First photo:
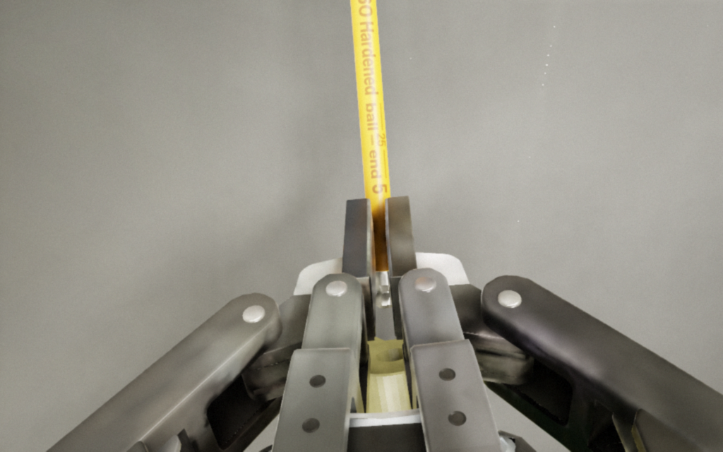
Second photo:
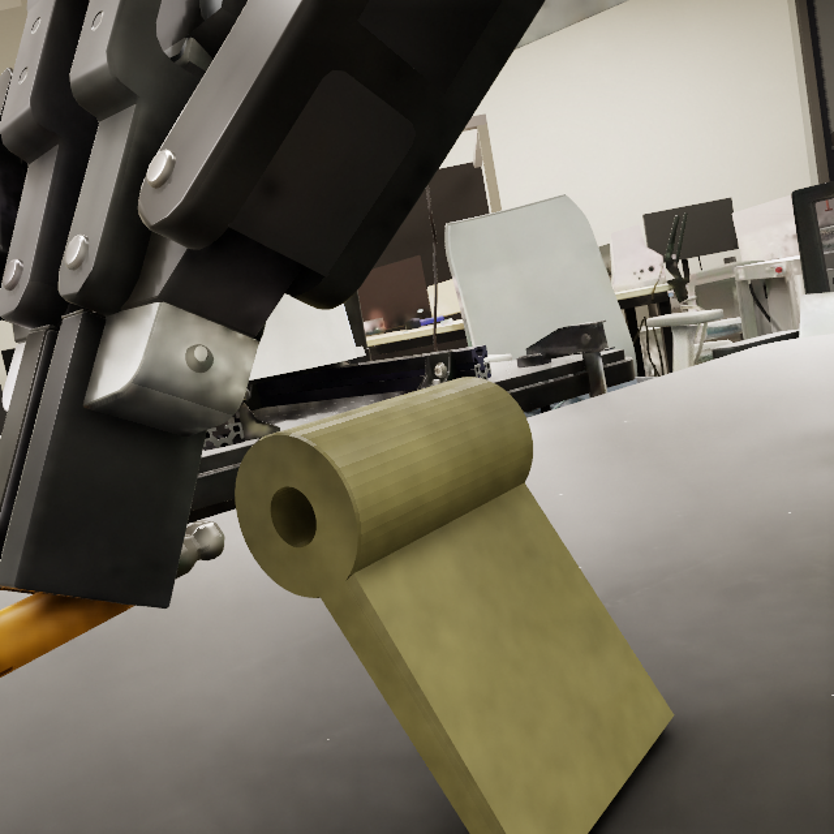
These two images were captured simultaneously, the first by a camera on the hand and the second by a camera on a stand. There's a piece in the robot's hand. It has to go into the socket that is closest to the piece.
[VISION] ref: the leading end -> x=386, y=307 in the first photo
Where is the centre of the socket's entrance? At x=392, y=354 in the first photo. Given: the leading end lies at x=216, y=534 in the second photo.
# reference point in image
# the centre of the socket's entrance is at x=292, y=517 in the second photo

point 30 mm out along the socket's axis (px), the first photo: x=377, y=261
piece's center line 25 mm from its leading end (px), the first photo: x=379, y=225
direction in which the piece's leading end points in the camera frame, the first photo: [0.08, 1.00, 0.03]
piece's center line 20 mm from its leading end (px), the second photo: x=100, y=592
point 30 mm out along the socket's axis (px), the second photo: x=144, y=578
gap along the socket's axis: 16 mm
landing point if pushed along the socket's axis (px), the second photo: x=288, y=505
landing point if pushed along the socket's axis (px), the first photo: x=394, y=357

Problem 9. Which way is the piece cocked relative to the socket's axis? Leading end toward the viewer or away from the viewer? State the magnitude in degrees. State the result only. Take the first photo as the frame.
toward, 6°

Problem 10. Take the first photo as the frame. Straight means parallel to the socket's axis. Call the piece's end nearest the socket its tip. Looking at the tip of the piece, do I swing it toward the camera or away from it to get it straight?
Away

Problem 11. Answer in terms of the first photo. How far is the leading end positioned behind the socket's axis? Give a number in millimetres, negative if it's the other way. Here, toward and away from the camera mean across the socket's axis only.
-2

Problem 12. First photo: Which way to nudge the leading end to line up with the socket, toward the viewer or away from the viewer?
away

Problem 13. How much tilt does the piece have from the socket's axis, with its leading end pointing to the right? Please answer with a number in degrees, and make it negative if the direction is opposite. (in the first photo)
-5

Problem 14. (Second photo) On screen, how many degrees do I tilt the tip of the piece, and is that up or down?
4°, down

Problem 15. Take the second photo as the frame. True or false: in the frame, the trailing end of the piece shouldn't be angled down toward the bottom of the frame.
True

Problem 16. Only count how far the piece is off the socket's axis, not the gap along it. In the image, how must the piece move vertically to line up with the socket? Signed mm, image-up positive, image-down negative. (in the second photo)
-2 mm

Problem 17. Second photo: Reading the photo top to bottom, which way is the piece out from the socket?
Toward the top
